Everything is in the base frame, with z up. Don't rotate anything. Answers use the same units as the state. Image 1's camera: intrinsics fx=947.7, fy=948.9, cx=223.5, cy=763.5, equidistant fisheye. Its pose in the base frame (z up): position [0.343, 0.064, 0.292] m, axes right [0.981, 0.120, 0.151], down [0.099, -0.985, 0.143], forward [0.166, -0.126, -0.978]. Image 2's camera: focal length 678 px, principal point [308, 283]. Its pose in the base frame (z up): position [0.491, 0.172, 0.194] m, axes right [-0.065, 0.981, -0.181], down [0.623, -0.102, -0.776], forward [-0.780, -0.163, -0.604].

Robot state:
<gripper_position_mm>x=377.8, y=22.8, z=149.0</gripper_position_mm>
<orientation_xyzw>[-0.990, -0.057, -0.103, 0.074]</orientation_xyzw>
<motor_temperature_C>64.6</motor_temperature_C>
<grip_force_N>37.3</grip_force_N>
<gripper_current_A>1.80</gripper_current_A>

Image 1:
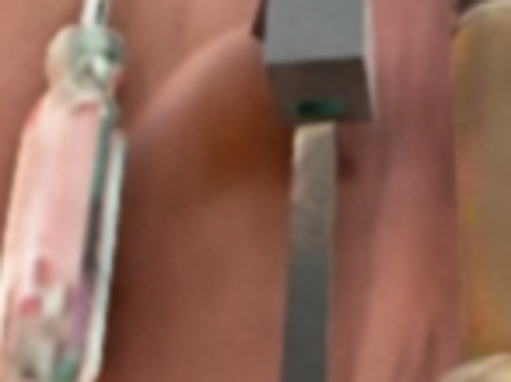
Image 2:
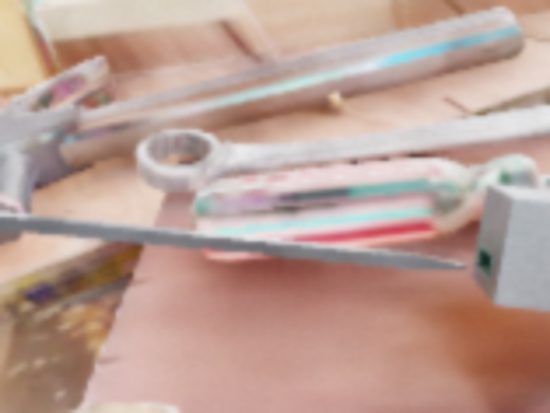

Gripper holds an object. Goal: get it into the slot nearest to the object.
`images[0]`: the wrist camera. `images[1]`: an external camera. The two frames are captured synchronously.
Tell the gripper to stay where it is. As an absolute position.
x=377.8, y=22.8, z=149.0
